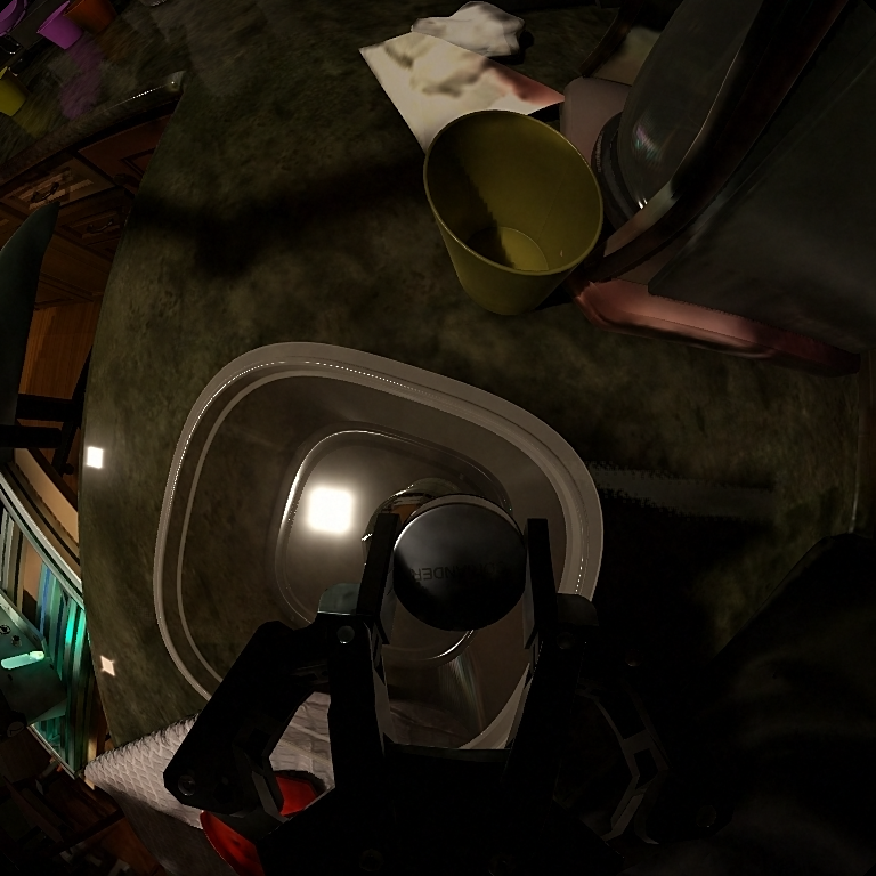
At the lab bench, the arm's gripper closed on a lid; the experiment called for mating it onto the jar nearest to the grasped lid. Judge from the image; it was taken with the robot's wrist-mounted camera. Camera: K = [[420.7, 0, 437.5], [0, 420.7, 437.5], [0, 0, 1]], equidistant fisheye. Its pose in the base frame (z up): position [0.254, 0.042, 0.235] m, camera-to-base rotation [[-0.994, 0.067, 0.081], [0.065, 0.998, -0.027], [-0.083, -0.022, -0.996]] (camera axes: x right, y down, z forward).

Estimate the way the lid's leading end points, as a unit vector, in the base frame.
[-0.01, -0.05, -1.00]

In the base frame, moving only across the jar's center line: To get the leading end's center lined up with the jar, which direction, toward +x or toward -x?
+x

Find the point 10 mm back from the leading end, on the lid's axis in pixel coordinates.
(458, 566)

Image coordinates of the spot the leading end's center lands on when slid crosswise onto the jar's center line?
(407, 555)

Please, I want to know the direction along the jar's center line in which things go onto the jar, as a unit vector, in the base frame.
[0.00, 0.00, -1.00]

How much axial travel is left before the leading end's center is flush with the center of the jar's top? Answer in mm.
8 mm

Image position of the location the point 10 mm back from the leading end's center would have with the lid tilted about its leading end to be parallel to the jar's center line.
(458, 564)

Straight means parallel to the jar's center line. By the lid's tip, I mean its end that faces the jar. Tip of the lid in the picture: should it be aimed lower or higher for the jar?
lower

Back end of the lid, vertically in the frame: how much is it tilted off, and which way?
3°, down

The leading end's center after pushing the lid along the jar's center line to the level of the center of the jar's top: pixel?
(460, 551)

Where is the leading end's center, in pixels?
(459, 556)

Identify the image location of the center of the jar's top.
(411, 550)
